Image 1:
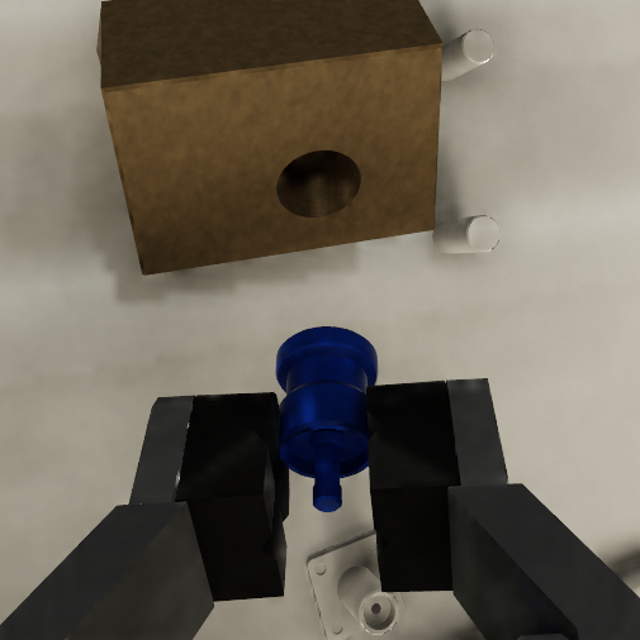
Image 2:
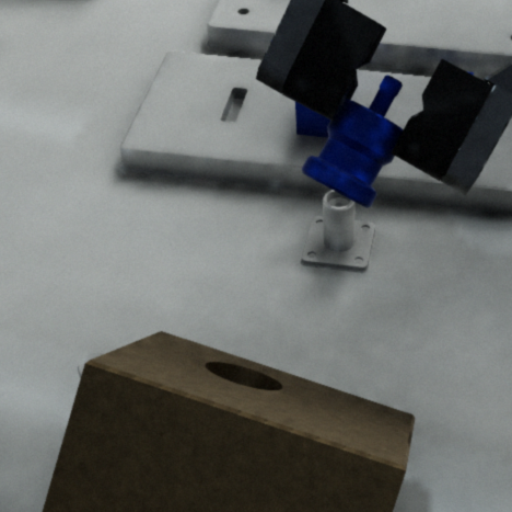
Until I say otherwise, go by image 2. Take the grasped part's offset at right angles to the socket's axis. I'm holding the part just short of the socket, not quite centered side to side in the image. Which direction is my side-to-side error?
Rightward.
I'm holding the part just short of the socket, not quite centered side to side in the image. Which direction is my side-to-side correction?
Leftward.
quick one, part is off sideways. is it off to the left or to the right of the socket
to the right
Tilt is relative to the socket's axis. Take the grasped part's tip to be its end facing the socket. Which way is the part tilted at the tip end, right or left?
Left
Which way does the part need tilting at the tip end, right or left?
Right
